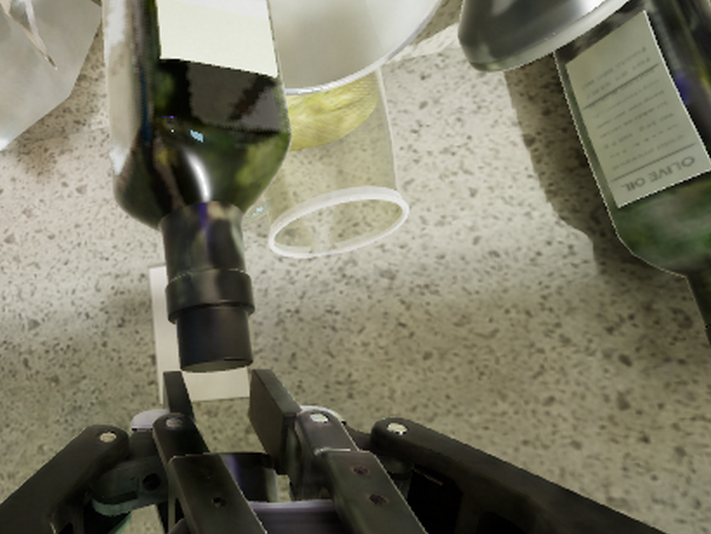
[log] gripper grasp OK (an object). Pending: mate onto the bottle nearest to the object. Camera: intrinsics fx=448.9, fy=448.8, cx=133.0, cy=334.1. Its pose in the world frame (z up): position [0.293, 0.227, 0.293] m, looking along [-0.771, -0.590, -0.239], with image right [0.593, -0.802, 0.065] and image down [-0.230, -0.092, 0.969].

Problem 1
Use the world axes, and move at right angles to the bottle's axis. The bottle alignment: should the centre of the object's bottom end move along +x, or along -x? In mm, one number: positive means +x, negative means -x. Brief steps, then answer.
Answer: Move right ≈ -0.1 mm, along [0.74, -0.67, 0.00]
Move farther from the camera ≈ -7.4 mm, along [-0.67, -0.74, 0.00]
x: -0.1 × 0.74 + -7.4 × -0.67 = 4.9 mm
=> 4.9

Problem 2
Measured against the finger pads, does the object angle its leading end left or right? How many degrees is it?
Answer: Hard to tell from this view: probably between 7 degrees left and 36 degrees right. I'd look again from closer, or from another side.

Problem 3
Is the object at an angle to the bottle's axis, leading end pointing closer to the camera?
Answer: no

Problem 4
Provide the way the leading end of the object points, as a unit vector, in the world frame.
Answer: [-0.10, -0.13, -0.99]

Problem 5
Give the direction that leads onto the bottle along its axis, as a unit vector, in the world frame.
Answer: [0.00, 0.00, -1.00]

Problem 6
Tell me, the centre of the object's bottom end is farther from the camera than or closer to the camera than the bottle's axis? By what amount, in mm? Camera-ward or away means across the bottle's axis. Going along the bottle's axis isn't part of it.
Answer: Unclear from this view: somewhere between 1.0 mm closer and 15.0 mm farther. A closer look or another angle would help.
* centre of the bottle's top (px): x=216, y=366
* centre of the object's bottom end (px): x=226, y=457
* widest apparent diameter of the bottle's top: 75 px
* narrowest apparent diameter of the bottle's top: 11 px
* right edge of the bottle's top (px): x=254, y=363
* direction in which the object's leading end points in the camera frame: [-0.02, -0.92, 0.39]
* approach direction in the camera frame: [-0.07, -0.97, 0.24]
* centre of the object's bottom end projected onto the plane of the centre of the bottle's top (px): x=217, y=370
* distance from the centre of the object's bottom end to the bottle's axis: 7.4 mm
